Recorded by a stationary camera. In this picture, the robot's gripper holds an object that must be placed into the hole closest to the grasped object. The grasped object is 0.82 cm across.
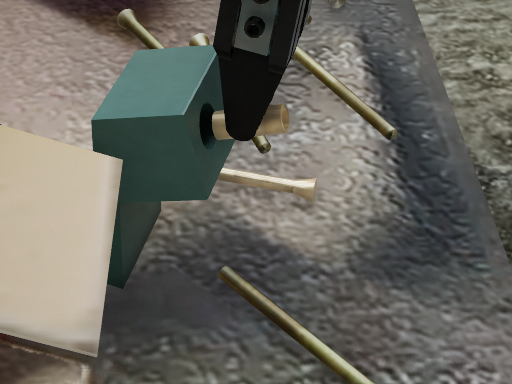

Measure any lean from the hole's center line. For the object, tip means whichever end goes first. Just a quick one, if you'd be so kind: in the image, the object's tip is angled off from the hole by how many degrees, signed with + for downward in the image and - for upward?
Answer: +3°

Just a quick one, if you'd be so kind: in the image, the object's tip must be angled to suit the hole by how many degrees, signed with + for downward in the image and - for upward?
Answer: -3°
